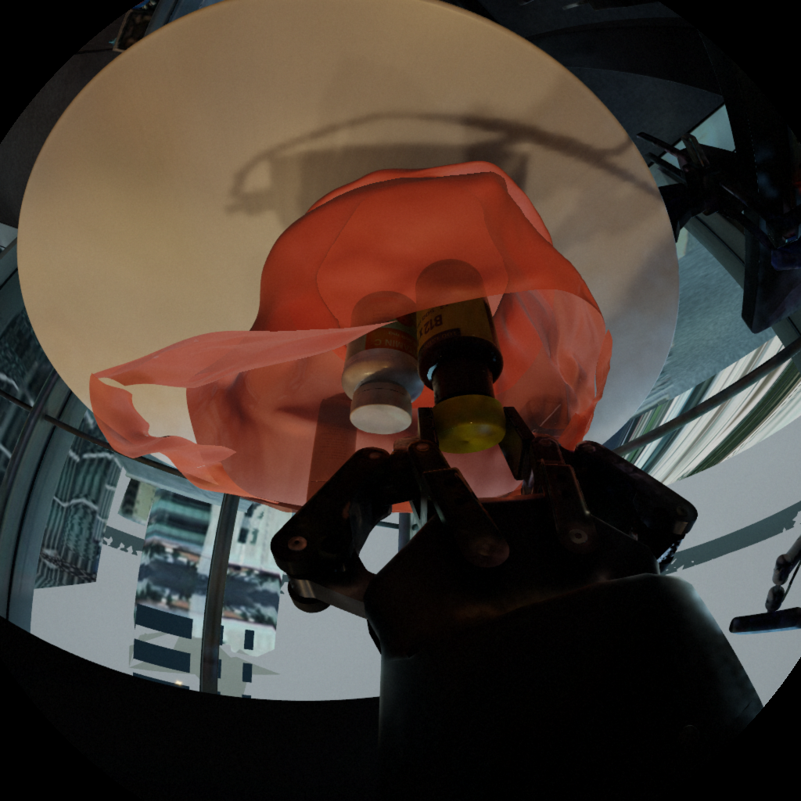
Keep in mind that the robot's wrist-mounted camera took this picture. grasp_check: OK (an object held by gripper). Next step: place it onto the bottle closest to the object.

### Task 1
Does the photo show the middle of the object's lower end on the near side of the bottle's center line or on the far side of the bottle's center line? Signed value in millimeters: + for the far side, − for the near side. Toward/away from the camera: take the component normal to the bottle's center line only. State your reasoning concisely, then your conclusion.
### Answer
Leading end at (465, 414), bottle at (465, 408)
Gap along the axis ≈ 4.0 mm
Pushed straight on, it lands at (464, 408)
Its miss has a component of 0.1 px to the near side
Scale that way ≈ 0.98 px/mm
Offset = 0.1 / 0.98 = 0.1 mm
Answer: -0.1
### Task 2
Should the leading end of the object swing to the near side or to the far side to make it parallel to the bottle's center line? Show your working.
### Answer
If it were straight, the object would be seen about 60° from end-on
It's seen about 63° from end-on
Its rear end leans 63 - 60 = 3° to the far side, so its leading end points to the near side
Answer: Far side
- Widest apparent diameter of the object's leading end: 76 px
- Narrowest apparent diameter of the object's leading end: 35 px
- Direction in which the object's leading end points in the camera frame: [-0.02, -0.86, 0.51]
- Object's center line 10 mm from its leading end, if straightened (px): (467, 431)
